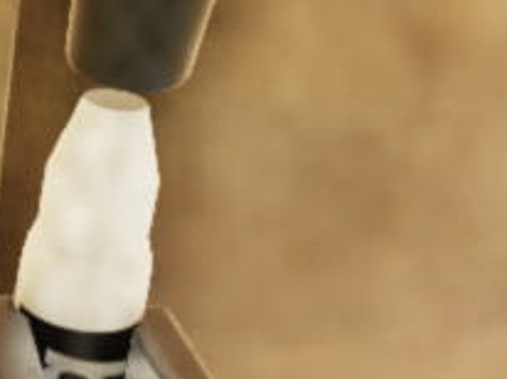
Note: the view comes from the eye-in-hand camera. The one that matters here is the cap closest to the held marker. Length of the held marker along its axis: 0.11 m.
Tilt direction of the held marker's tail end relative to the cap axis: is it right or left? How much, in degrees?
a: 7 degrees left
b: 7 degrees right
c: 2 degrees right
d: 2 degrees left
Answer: c
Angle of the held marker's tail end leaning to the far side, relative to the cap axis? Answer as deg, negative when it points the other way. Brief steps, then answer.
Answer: Leading end at [115, 99]
30 mm back along its center line: [77, 308]
If it were straight, that would be at [72, 290]
The difference has a component of 17.5 px to the near side
At about 4.27 px/mm, that's 17.5 / 4.27 = 4.1 mm
Its tail end leans asin(4.1 / 30) = 8° that way, so its leading end points to the far side
=> -8
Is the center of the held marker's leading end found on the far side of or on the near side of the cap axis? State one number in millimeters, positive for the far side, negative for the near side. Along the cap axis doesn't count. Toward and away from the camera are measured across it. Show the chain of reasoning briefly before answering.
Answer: Leading end at [115, 99], cap at [126, 62]
Gap along the axis ≈ 4.2 mm
Pushed straight in, it lands at [122, 69]
Its miss has a component of 7.9 px to the near side
Scale that way ≈ 3.43 px/mm
Offset = 7.9 / 3.43 = 2.3 mm
=> -2.3
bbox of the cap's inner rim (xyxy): [67, 36, 186, 90]
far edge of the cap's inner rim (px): [132, 39]
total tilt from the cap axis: 8 degrees
